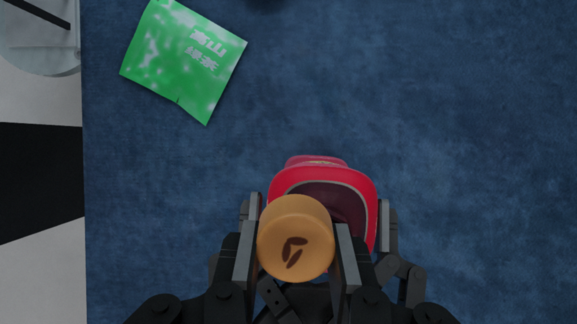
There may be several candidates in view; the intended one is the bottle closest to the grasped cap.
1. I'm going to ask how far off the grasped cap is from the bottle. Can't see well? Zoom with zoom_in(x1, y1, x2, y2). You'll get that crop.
zoom_in(210, 130, 390, 310)
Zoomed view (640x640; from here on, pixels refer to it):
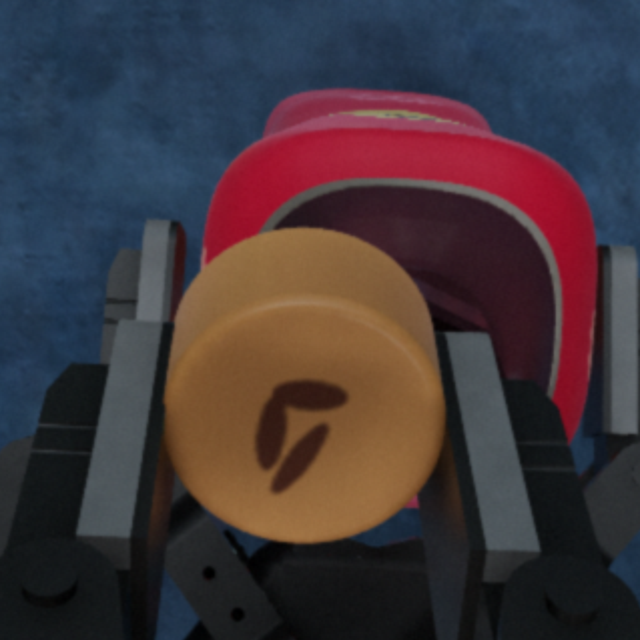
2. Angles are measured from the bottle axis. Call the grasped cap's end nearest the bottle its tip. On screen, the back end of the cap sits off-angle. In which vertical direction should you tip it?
Up
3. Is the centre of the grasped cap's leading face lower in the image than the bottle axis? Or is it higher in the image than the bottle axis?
Higher
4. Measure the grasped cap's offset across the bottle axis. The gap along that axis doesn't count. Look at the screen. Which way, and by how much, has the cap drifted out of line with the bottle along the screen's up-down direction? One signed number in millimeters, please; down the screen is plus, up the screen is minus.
-8.6 mm
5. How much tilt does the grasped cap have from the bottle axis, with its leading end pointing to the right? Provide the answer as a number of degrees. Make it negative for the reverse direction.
-2
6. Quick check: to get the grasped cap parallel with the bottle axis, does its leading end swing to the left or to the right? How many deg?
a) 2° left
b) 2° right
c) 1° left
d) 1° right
b
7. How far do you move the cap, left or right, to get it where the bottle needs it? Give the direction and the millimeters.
13.3 mm right
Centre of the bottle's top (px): (412, 397)
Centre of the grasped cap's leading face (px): (302, 346)
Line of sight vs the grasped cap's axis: 28°
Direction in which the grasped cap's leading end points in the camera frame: [0.01, -0.32, 0.95]
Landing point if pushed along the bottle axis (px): (305, 327)
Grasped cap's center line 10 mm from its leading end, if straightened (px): (300, 366)
